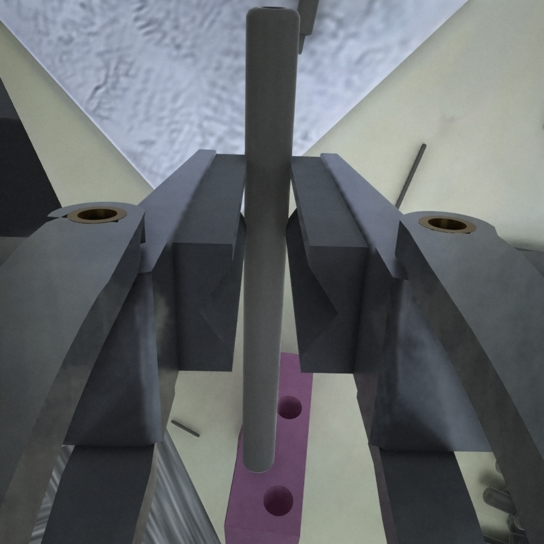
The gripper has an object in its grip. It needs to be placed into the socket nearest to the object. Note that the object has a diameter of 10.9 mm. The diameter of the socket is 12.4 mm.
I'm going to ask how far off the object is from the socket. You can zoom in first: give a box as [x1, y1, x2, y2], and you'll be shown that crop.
[140, 354, 330, 544]
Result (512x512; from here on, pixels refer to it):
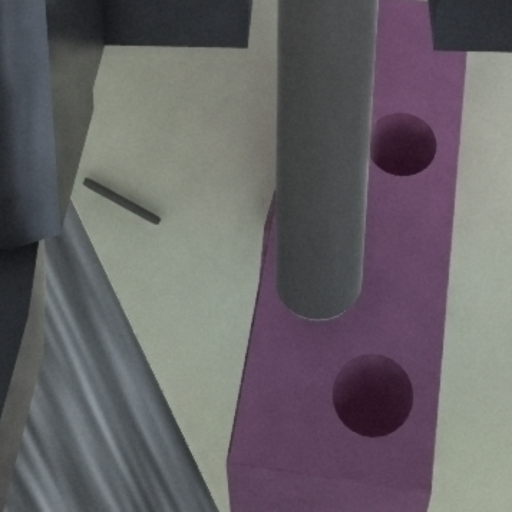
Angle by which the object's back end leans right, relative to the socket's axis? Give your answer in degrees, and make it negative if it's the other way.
-1
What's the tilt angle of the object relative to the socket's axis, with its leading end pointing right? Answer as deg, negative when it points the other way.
+1
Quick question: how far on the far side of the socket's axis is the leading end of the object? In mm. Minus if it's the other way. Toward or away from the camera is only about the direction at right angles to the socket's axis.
-4.9
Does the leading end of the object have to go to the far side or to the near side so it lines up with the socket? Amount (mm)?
Far side, 4.9 mm
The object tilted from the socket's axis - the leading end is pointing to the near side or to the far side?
Near side
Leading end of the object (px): (318, 289)
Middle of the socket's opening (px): (372, 394)
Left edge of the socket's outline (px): (332, 390)
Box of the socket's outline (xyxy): [332, 353, 413, 437]
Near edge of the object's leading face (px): (313, 326)
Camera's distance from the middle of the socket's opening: 22.9 cm
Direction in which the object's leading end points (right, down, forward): [-0.04, 0.86, 0.52]
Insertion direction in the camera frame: [-0.04, 0.70, 0.71]
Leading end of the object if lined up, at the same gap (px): (389, 259)
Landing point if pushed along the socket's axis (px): (312, 422)
